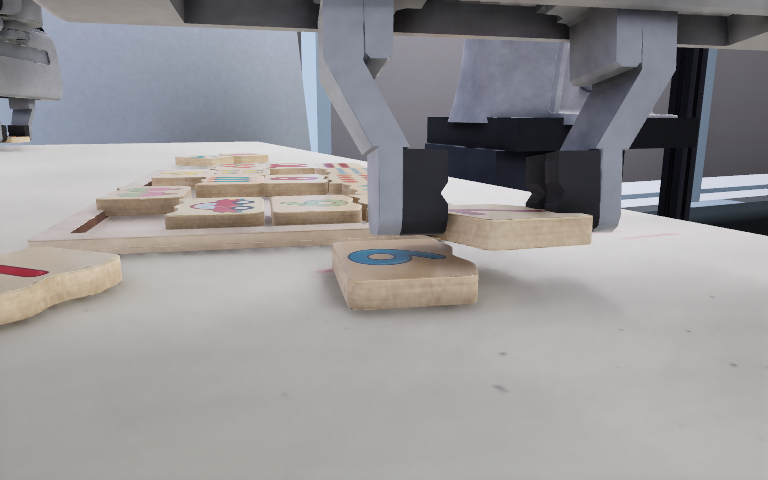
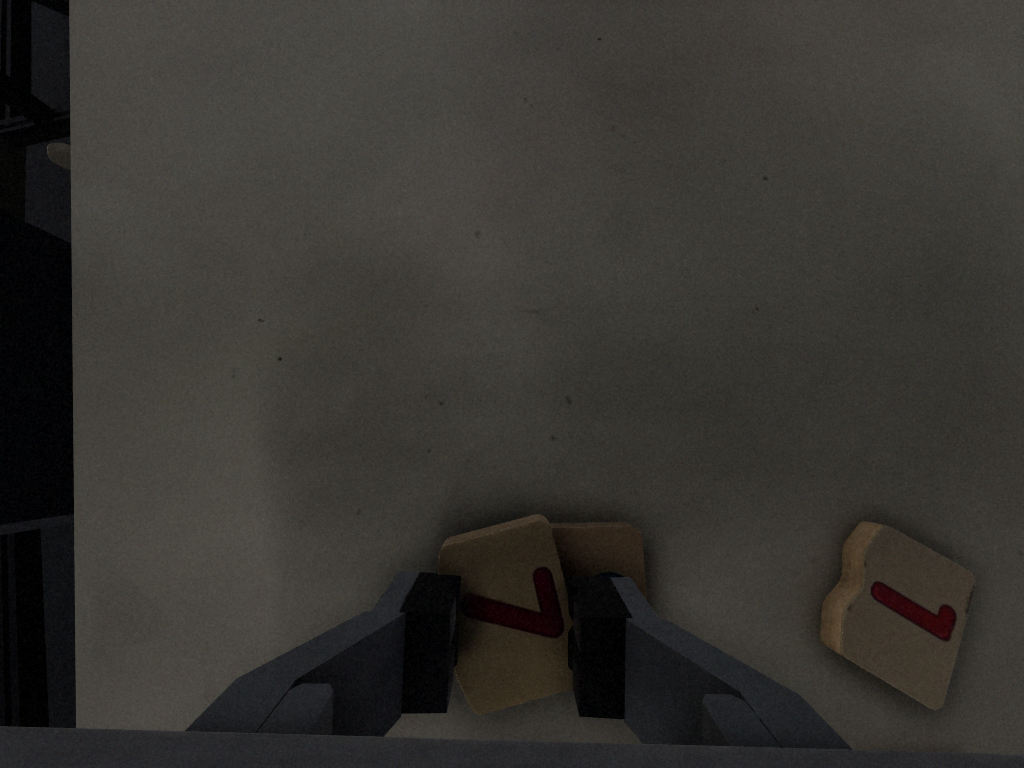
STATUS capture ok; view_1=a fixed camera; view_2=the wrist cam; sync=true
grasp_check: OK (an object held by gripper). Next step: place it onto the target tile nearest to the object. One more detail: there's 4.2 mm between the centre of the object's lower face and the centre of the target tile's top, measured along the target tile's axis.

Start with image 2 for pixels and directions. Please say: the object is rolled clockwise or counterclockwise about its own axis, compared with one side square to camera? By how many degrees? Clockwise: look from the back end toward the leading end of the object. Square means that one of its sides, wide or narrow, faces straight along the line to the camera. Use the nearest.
15.2 deg counterclockwise
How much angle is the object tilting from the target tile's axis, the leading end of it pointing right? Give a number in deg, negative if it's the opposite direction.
+2.4
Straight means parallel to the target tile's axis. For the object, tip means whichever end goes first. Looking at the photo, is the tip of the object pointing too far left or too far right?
It's pointing too far right.
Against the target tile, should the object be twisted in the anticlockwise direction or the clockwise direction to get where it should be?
clockwise
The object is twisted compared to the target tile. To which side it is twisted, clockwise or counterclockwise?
Counterclockwise
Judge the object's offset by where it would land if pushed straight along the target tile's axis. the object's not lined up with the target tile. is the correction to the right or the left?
to the right
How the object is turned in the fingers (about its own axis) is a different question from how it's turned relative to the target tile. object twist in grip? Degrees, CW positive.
-15.9°
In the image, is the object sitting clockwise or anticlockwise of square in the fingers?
anticlockwise
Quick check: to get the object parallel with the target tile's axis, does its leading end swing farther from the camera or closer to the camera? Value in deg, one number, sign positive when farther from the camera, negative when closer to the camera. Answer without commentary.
+3.9
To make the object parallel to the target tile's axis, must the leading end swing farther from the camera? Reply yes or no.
Yes
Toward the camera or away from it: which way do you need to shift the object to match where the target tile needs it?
Away
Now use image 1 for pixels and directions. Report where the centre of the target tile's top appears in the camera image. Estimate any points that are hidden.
(401, 256)
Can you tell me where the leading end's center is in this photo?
(495, 236)
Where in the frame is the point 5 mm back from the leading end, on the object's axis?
(496, 214)
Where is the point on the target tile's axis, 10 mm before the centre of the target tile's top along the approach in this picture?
(401, 211)
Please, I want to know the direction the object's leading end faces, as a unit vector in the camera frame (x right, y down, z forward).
[-0.01, 0.99, 0.13]
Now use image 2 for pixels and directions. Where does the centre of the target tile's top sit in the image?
(592, 602)
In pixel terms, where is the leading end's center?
(508, 601)
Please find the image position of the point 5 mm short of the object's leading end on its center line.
(507, 613)
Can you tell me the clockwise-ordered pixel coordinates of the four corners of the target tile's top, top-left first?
(534, 527), (642, 525), (654, 684), (537, 687)
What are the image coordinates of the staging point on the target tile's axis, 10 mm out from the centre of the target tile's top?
(604, 623)
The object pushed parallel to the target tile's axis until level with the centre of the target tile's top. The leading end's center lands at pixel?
(507, 594)
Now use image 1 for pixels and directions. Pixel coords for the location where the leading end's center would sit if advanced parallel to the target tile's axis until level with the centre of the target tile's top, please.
(494, 254)
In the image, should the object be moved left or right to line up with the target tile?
Left
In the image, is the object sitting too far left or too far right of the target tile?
Right
